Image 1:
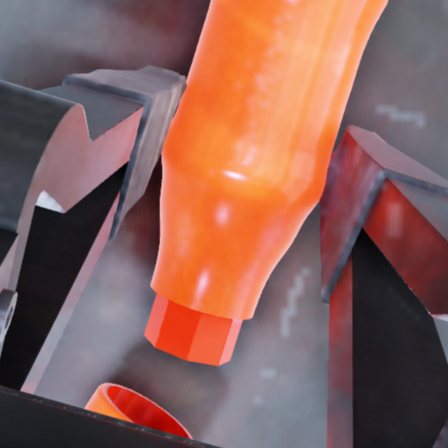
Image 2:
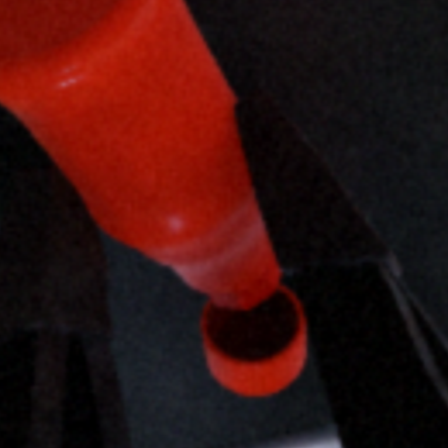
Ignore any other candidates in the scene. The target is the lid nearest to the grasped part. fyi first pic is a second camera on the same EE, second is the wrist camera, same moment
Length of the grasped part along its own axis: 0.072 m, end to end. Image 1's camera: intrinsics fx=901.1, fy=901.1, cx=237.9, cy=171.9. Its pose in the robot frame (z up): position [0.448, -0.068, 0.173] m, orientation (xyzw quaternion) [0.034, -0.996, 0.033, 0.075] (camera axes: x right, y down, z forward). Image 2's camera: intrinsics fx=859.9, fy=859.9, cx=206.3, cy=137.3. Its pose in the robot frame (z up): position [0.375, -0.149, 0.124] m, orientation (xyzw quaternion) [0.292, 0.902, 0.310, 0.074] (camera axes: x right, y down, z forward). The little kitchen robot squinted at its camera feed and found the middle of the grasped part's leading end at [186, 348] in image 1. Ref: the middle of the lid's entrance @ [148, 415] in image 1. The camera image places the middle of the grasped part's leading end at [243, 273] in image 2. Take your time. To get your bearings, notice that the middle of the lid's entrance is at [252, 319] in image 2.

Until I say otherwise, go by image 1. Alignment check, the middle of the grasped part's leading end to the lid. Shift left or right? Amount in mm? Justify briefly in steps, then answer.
Leading end at [186, 348], lid at [148, 415]
Gap along the axis ≈ 13.3 mm
Pushed straight in, it lands at [145, 411]
Its miss has a component of 4.8 px left
Scale that way ≈ 5.69 px/mm
Offset = 4.8 / 5.69 = 0.8 mm
Answer: 0.8 mm right

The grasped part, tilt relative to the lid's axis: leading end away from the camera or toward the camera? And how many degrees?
6° away

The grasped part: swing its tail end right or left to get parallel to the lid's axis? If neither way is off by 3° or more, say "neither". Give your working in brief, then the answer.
Leading end at [186, 348]
50 mm back along its center line: [271, 77]
If it were straight, that would be at [341, 112]
The difference has a component of 76.1 px left
At about 5.69 px/mm, that's 76.1 / 5.69 = 13.4 mm
Its tail end leans asin(13.4 / 50) = 16° that way, so its leading end points right
Answer: right
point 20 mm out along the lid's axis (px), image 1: [211, 319]
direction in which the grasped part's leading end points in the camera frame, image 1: [-0.30, 0.95, 0.07]
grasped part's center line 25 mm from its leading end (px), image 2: [192, 196]
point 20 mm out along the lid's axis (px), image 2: [245, 256]
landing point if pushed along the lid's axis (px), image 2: [248, 313]

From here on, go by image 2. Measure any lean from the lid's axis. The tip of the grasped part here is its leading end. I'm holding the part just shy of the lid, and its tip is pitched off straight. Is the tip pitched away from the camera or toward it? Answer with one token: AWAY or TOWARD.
AWAY

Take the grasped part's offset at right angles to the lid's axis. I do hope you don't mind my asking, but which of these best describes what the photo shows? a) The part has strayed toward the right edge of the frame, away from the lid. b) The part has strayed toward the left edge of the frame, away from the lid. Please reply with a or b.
b

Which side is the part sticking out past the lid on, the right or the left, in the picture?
left
